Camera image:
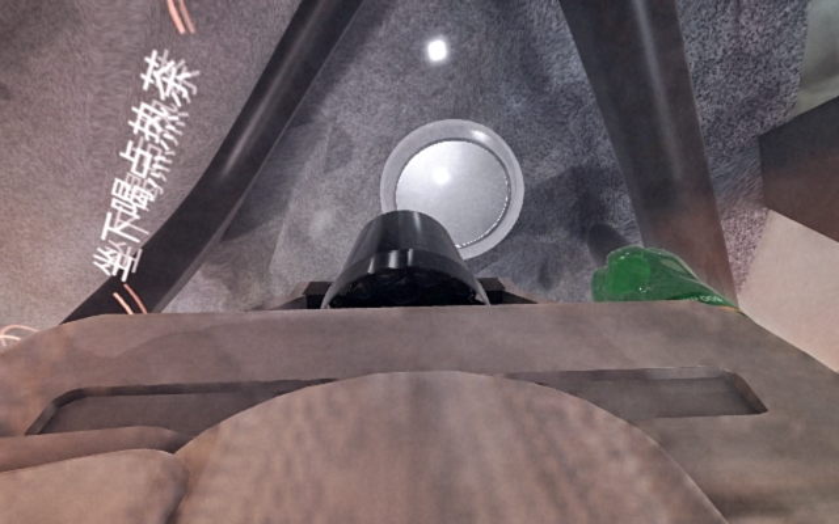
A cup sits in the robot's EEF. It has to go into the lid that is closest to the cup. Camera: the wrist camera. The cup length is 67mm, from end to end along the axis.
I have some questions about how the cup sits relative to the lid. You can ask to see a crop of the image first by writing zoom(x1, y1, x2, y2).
zoom(230, 50, 620, 440)
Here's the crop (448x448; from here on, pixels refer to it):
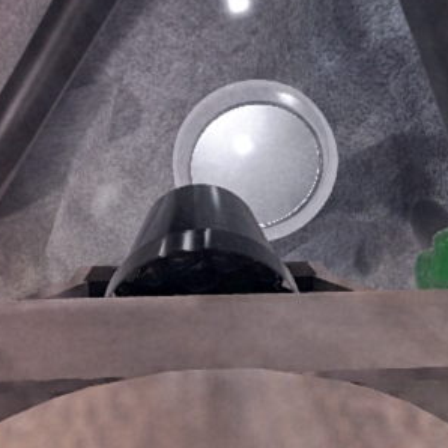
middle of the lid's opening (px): [255, 172]
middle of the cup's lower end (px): [200, 236]
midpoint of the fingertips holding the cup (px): [201, 280]
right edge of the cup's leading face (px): [257, 229]
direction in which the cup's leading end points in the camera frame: [-0.05, -0.49, 0.87]
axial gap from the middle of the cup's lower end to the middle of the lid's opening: 4 mm
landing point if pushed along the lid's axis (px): [200, 231]

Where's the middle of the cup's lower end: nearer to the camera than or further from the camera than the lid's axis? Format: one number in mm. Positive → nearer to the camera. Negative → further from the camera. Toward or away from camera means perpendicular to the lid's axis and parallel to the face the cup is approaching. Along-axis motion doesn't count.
-25

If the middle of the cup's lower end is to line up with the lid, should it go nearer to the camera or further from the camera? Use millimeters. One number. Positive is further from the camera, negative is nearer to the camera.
-25

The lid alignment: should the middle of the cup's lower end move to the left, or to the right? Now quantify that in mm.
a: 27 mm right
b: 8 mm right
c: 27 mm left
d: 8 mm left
a

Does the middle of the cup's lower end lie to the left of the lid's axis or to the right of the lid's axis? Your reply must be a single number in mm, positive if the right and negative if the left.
-27
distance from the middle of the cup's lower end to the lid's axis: 37 mm
